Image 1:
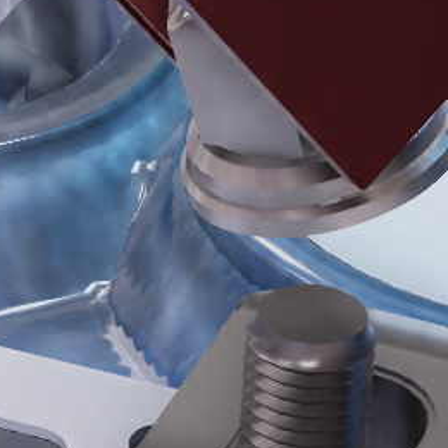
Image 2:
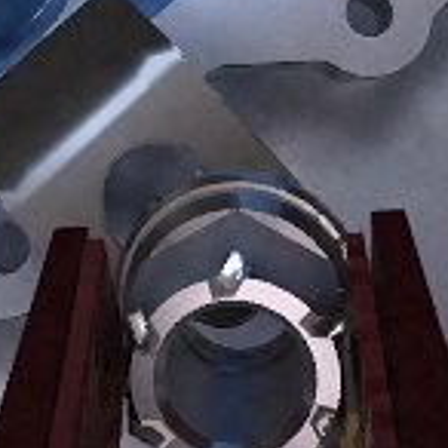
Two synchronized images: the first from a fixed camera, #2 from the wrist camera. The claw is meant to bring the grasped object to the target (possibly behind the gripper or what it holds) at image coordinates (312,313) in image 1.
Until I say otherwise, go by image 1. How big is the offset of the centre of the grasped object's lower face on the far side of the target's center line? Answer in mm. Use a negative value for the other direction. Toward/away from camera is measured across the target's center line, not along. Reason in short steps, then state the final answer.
Leading end at (325, 153), target at (312, 313)
Gap along the axis ≈ 21.2 mm
Pushed straight on, it lands at (313, 314)
Its miss has a component of 0.2 px to the near side
Scale that way ≈ 4.79 px/mm
Offset = 0.2 / 4.79 = 0.0 mm
Final answer: 0.0
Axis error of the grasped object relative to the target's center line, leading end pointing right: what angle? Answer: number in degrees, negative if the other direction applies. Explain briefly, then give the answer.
Leading end at (325, 153)
10 mm back along its center line: (303, 78)
If it were straight, that would be at (330, 75)
The difference has a component of 26.9 px left
At about 9.15 px/mm, that's 26.9 / 9.15 = 2.9 mm
Its tail end leans asin(2.9 / 10) = 17° that way, so its leading end points right
Final answer: 17
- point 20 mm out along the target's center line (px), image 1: (323, 162)
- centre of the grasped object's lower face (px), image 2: (239, 291)
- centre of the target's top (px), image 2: (224, 278)
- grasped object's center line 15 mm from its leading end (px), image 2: (236, 340)
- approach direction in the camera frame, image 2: [-0.06, 0.20, 0.98]
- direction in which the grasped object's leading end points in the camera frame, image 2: [0.05, -0.07, 1.00]
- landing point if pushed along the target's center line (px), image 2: (225, 277)
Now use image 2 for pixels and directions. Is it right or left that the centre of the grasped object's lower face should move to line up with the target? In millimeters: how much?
0.1 mm left
